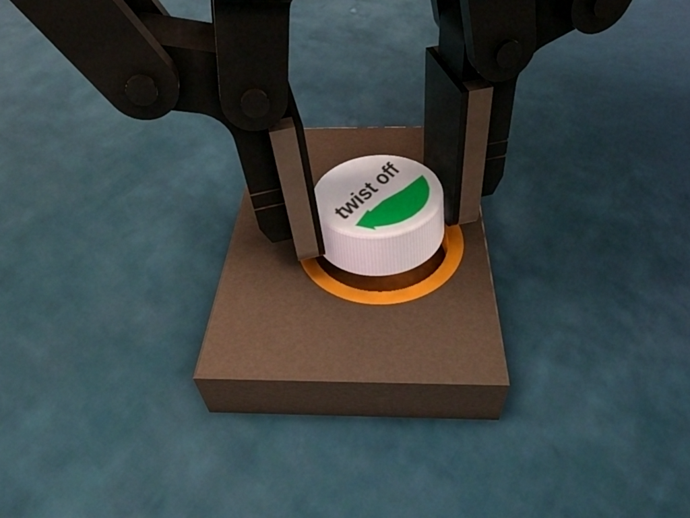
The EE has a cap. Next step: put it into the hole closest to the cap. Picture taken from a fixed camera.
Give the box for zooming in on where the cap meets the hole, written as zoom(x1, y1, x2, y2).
zoom(250, 70, 500, 320)
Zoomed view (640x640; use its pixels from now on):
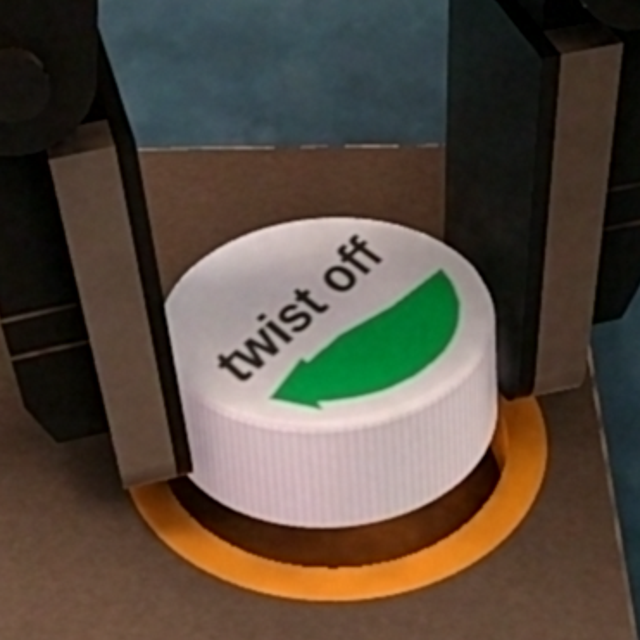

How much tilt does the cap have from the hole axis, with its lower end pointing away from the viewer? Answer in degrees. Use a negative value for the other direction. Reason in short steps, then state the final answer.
If it were straight, the cap would be seen about 46° from end-on
It's seen about 48° from end-on
Its top leans 48 - 46 = 2° away from the viewer, so its lower end points toward the viewer
So: -2
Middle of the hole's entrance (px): x=332, y=433
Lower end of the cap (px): x=330, y=409
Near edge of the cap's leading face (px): x=331, y=528
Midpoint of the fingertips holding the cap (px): x=324, y=330
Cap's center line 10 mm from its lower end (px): x=325, y=331
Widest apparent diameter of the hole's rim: 348 px
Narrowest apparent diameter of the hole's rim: 247 px
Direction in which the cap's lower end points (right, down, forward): [0.09, 0.71, 0.70]
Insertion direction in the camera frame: [0.05, 0.68, 0.73]
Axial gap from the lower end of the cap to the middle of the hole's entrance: 3.5 mm
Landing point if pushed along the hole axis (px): x=330, y=433
